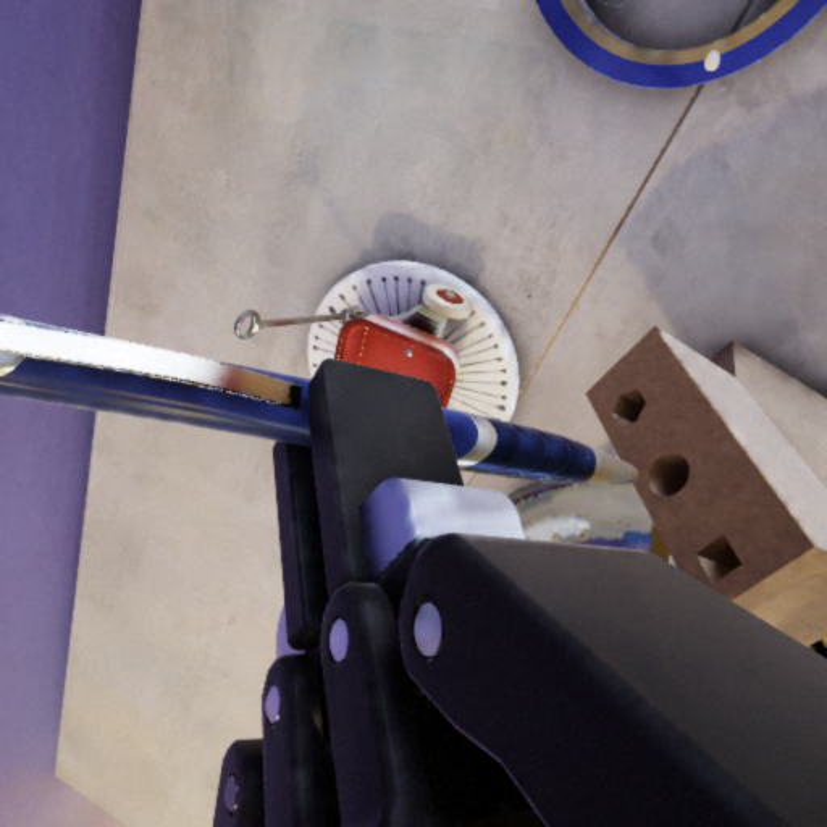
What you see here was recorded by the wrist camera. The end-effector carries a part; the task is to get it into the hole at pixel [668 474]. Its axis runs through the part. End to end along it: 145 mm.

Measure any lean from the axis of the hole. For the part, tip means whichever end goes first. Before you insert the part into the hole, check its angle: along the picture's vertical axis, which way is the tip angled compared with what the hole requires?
Up
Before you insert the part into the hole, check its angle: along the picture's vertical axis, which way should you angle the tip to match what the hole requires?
Down
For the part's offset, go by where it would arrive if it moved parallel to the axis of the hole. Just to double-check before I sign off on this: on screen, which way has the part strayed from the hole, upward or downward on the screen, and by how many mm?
Downward, 3 mm
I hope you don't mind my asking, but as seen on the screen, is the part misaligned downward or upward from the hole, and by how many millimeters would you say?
Downward, 3 mm
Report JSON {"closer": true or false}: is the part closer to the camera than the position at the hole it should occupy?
{"closer": true}
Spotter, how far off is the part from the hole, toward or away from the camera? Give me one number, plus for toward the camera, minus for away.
+19 mm
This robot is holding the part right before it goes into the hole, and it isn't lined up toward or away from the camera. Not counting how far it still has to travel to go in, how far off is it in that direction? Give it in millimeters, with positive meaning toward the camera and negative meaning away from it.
+19 mm
